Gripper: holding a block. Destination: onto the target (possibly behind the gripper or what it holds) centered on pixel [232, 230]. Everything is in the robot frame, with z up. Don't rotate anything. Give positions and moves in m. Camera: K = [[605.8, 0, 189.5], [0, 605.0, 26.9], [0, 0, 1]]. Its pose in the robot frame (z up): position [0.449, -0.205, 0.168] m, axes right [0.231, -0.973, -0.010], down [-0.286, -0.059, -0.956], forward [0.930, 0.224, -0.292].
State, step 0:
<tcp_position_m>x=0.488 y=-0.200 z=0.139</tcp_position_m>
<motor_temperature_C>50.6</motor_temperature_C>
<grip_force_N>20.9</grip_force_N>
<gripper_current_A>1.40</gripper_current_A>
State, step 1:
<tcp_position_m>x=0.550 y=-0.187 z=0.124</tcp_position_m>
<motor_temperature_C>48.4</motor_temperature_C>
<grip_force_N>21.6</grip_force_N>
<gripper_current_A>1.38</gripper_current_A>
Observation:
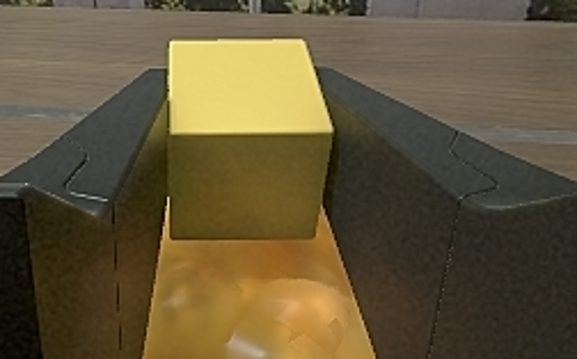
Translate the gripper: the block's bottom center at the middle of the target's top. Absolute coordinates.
x=0.544 y=-0.187 z=0.118
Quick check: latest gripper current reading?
1.38 A
